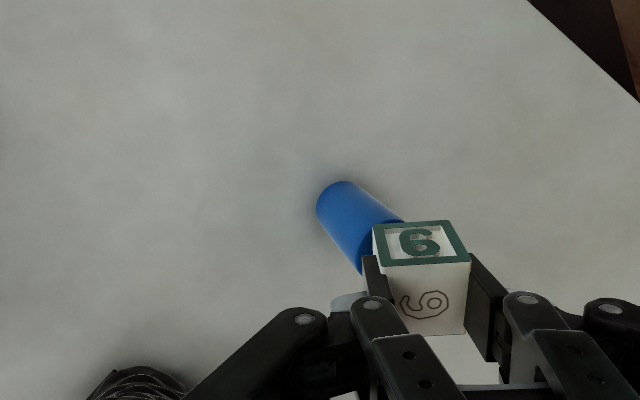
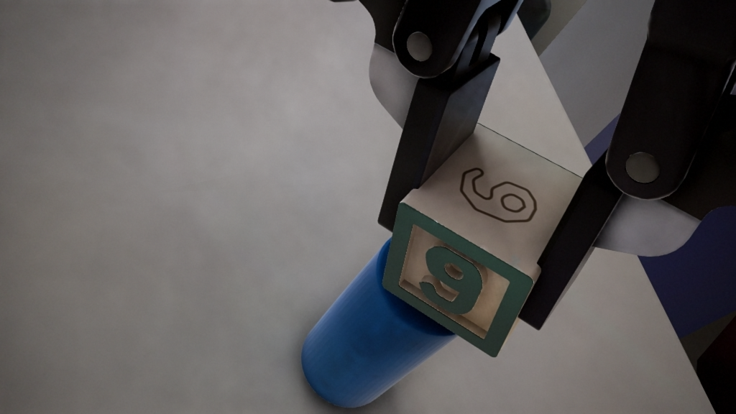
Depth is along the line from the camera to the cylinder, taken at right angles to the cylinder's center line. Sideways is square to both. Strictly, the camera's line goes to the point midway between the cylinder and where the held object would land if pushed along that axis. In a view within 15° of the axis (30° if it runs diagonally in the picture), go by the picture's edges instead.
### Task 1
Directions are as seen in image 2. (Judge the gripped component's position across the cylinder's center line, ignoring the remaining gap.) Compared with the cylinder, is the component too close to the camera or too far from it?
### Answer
Too far
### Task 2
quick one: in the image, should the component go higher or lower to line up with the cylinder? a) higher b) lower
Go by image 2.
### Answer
a
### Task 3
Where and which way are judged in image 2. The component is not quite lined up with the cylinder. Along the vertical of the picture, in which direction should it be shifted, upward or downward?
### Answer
Upward
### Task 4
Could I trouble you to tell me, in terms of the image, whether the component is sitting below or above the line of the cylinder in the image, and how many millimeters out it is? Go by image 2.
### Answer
Below, 5.6 mm
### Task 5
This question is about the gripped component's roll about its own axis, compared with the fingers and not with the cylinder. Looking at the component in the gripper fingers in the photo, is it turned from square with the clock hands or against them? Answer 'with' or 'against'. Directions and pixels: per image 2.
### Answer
against
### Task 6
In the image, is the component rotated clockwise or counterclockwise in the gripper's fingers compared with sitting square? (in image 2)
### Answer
counterclockwise
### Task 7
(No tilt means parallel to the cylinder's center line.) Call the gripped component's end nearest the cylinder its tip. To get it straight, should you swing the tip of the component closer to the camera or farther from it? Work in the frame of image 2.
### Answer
closer
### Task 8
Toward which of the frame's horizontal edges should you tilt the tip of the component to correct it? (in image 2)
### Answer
Toward the top edge
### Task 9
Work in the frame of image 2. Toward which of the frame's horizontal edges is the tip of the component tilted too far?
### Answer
Toward the bottom edge
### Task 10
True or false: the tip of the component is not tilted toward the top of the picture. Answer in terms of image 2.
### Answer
True
